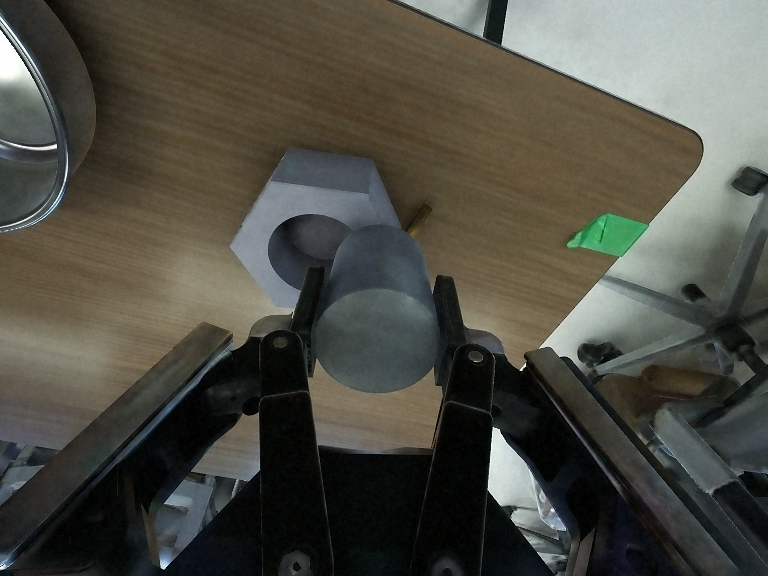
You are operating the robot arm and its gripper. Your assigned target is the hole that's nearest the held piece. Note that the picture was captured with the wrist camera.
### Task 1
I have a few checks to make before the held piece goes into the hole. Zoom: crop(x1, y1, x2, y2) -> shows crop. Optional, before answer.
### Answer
crop(210, 60, 580, 430)
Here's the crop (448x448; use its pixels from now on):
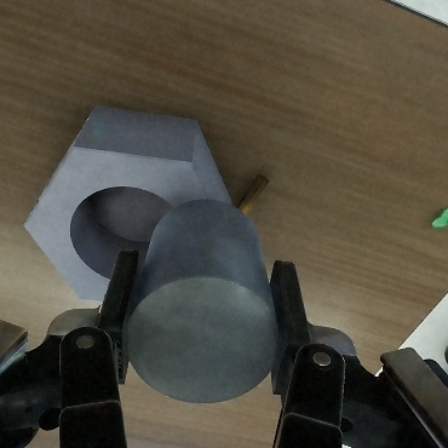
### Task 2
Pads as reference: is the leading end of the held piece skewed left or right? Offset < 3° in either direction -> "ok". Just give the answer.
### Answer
ok
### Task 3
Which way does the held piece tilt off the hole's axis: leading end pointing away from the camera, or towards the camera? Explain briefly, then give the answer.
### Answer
If it were straight, the held piece would be seen about 36° from end-on
It's seen about 25° from end-on
Its tail end leans 36 - 25 = 11° towards the camera, so its leading end points away from the camera
Answer: Away
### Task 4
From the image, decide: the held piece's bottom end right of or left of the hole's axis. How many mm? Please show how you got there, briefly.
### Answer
Leading end at (205, 251), hole at (129, 239)
Gap along the axis ≈ 5.8 mm
Pushed straight in, it lands at (205, 243)
Its miss has a component of 75.8 px right
Scale that way ≈ 2.5 px/mm
Offset = 75.8 / 2.5 = 30.3 mm
Answer: 30.3 mm right
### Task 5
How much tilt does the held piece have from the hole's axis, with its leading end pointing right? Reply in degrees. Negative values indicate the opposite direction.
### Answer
1
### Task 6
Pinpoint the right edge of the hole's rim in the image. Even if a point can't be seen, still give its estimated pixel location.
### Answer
(188, 247)
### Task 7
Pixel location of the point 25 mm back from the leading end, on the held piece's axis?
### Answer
(204, 282)
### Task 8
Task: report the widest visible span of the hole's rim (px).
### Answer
120
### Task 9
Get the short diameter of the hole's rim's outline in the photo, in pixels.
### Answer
95
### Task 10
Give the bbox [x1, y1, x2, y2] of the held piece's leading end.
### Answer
[150, 198, 260, 298]
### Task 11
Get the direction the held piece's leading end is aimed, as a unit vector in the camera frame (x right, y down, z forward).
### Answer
[0.00, -0.47, 0.88]
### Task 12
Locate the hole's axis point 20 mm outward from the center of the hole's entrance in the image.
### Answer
(122, 270)
